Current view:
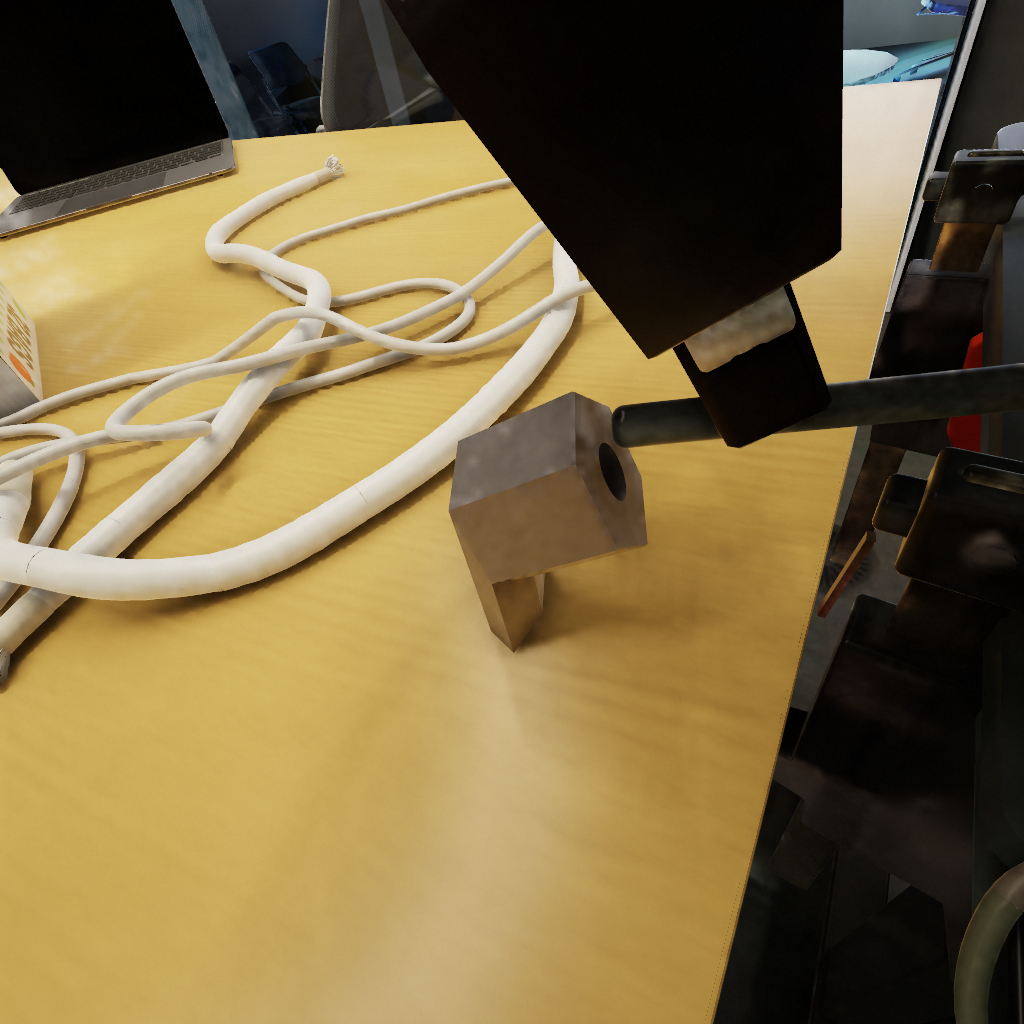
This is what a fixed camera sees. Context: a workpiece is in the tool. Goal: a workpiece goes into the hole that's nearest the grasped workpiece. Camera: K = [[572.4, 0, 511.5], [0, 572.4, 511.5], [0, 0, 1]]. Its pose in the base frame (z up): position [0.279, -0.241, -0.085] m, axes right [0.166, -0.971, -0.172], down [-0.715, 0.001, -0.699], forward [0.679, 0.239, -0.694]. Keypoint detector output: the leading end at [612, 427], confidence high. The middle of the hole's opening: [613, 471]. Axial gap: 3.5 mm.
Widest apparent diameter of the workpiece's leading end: 39 px
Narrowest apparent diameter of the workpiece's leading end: 2 px
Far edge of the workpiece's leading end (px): [611, 427]
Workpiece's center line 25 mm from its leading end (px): [723, 416]
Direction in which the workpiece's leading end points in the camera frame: [-0.99, 0.08, 0.13]
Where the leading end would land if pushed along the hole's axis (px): [598, 433]
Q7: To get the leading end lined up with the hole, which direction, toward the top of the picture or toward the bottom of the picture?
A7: Down
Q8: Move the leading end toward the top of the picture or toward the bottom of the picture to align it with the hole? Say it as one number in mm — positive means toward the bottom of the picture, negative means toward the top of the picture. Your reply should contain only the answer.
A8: 9.7
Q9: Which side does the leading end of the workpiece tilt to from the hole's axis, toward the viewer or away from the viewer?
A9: Toward
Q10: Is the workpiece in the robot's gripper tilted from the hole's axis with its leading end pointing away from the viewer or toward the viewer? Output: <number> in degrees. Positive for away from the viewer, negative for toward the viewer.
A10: -21
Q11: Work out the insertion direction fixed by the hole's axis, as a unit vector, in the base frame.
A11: [0.00, 0.92, -0.40]
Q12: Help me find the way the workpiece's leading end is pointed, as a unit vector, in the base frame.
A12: [-0.13, 0.99, 0.02]
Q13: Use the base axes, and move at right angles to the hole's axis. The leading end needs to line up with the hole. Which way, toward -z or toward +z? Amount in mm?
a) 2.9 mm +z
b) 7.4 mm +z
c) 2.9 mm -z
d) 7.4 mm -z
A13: d
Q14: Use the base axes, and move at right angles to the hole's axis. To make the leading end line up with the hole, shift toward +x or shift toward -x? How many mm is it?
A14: 5.4 mm -x
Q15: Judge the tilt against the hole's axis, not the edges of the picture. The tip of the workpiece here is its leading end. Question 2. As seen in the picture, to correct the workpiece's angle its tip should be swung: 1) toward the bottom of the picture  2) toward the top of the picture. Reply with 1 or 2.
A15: 1
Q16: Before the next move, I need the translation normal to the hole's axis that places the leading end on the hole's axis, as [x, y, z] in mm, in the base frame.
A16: [-5.4, -3.2, -7.4]
